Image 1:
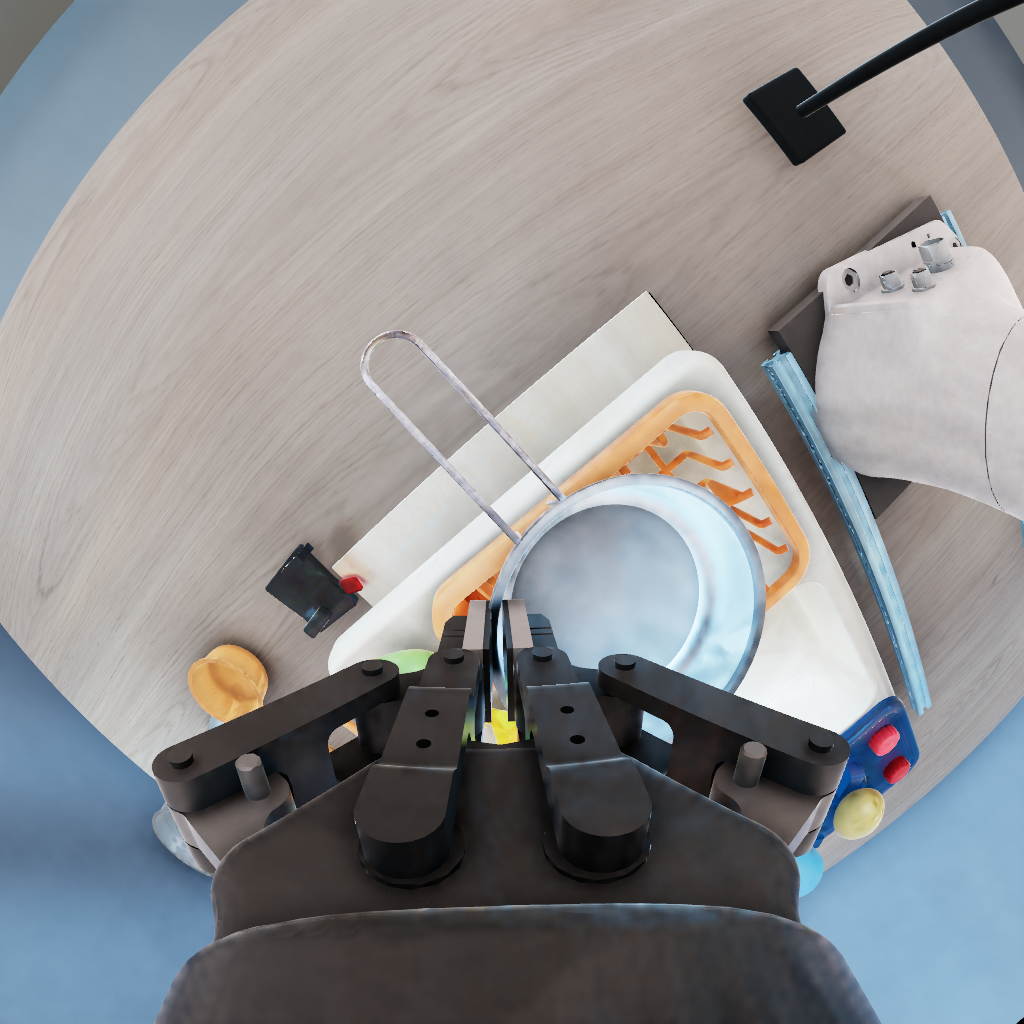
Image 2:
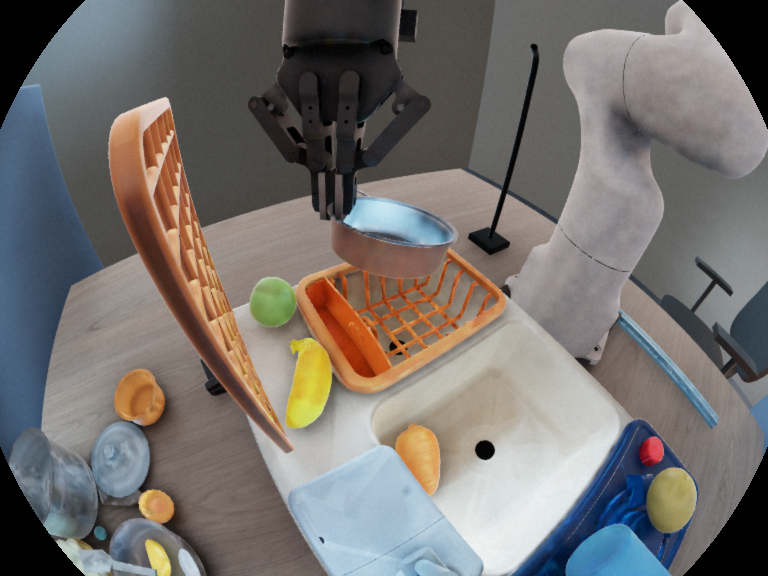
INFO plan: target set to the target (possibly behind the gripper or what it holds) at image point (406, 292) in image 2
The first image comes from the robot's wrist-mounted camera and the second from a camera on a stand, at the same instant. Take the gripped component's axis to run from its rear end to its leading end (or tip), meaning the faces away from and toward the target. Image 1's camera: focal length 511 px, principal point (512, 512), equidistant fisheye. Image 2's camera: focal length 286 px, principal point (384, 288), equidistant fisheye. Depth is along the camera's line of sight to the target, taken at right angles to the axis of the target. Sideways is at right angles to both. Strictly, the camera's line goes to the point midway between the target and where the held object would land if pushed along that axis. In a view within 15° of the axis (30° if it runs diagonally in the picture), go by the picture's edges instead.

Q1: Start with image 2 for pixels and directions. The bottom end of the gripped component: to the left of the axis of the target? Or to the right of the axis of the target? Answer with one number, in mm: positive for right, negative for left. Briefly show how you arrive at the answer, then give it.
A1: Leading end at (385, 251), target at (406, 292)
Gap along the axis ≈ 29.2 mm
Pushed straight in, it lands at (383, 279)
Its miss has a component of 24.6 px left
Scale that way ≈ 1.2 px/mm
Offset = 24.6 / 1.2 = 20.5 mm
So: -20.5
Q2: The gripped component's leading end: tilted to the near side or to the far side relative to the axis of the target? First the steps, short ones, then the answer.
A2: Leading end at (385, 251)
20 mm back along its center line: (391, 227)
If it were straight, that would be at (387, 229)
The difference has a component of 3.0 px to the far side
At about 0.7 px/mm, that's 3.0 / 0.7 = 4.3 mm
Its rear end leans asin(4.3 / 20) = 12° that way, so its leading end points to the near side
So: Near side
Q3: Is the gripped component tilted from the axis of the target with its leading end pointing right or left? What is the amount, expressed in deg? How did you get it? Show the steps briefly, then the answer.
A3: Leading end at (385, 251)
20 mm back along its center line: (391, 227)
If it were straight, that would be at (387, 229)
The difference has a component of 3.2 px right
At about 1.34 px/mm, that's 3.2 / 1.34 = 2.4 mm
Its rear end leans asin(2.4 / 20) = 7° that way, so its leading end points left
So: 7° left
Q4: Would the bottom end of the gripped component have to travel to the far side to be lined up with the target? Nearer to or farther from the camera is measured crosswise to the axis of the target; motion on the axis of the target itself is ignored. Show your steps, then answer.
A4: Image 2: leading end at (385, 251), target at (406, 292)
Image 1: leading end at (610, 605), target at (639, 595)
Let g be the gap along the axis, d the offset away from image 2's camera, and s the offset to the right in image 2
s ≈ -20.4 mm
In image 2 it looks 29.4 mm out along the axis: 0.72 g + 0.69 d + 0.04 s = 29.4
In image 1 it looks -2.6 mm out along the axis: 0.54 g - 0.73 d + 0.42 s = -2.6
Solving: g = 29.1 mm, d = 13.4 mm
So: No
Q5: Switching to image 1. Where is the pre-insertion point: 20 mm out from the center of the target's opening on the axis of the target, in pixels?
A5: (652, 618)
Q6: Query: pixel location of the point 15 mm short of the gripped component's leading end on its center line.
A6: (624, 616)
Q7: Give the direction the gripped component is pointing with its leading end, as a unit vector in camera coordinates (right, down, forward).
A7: [-0.16, -0.10, 0.98]
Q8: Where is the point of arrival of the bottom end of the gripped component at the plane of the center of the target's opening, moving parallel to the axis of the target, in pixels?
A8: (595, 571)
